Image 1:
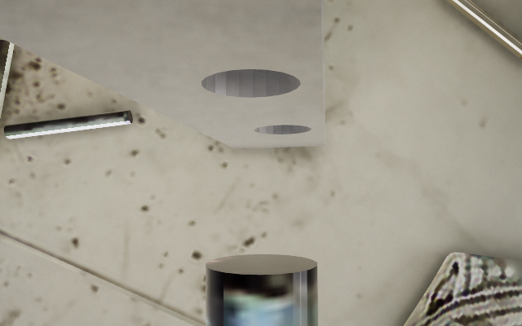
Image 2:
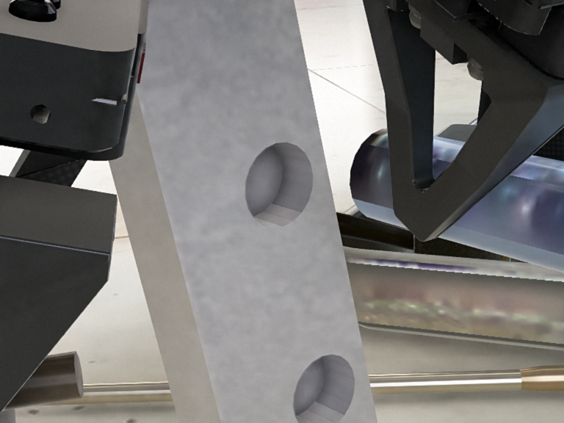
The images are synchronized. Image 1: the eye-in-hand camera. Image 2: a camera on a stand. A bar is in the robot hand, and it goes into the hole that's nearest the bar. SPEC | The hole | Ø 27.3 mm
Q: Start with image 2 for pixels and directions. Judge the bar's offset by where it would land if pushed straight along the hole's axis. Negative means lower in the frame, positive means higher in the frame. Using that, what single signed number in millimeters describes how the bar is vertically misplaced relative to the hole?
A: +11.3 mm

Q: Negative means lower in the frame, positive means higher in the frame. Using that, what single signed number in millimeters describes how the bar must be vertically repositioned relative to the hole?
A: -11.3 mm

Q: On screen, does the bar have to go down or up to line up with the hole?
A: Down

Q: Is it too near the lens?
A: Yes

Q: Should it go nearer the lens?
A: No

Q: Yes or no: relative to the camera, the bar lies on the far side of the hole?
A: No
